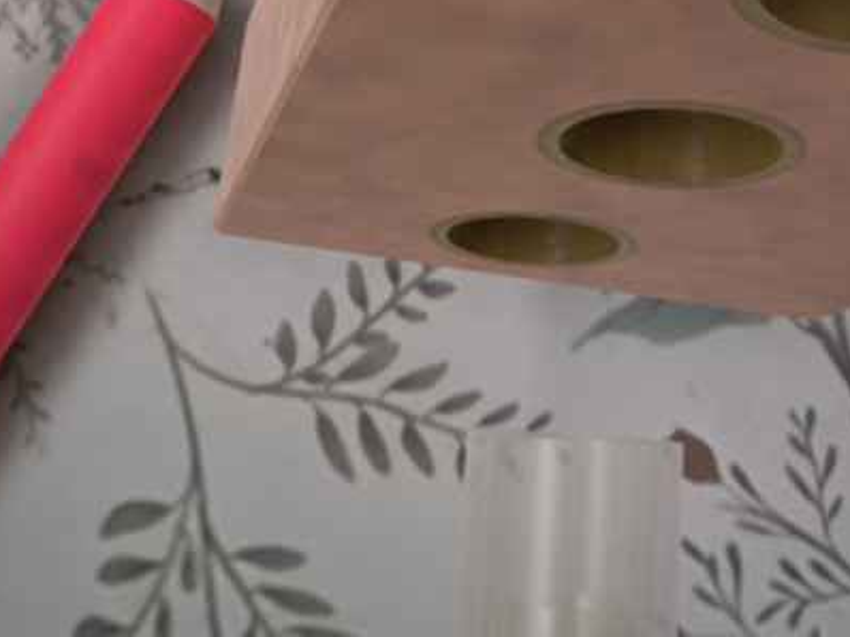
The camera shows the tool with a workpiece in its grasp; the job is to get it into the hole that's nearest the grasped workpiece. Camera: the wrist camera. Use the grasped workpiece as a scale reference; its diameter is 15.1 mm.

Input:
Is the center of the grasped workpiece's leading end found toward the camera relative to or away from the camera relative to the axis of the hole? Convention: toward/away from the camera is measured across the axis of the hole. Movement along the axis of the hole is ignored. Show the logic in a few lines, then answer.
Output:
Leading end at [574, 435], hole at [670, 148]
Gap along the axis ≈ 23.6 mm
Pushed straight in, it lands at [590, 120]
Its miss has a component of 25.1 px toward the camera
Scale that way ≈ 4.24 px/mm
Offset = 25.1 / 4.24 = 5.9 mm
So: toward
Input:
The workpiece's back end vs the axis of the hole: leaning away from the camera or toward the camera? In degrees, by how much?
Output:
8° away
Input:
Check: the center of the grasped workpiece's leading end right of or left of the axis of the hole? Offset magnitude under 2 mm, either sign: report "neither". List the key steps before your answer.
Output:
Leading end at [574, 435], hole at [670, 148]
Gap along the axis ≈ 23.6 mm
Pushed straight in, it lands at [590, 120]
Its miss has a component of 81.0 px left
Scale that way ≈ 12.6 px/mm
Offset = 81.0 / 12.6 = 6.4 mm
So: left
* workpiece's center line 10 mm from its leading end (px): [567, 588]
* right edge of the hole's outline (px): [783, 153]
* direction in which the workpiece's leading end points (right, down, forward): [0.06, -0.96, 0.29]
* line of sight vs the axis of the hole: 71°
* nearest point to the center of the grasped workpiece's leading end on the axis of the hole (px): [663, 450]
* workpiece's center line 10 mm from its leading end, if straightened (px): [567, 589]
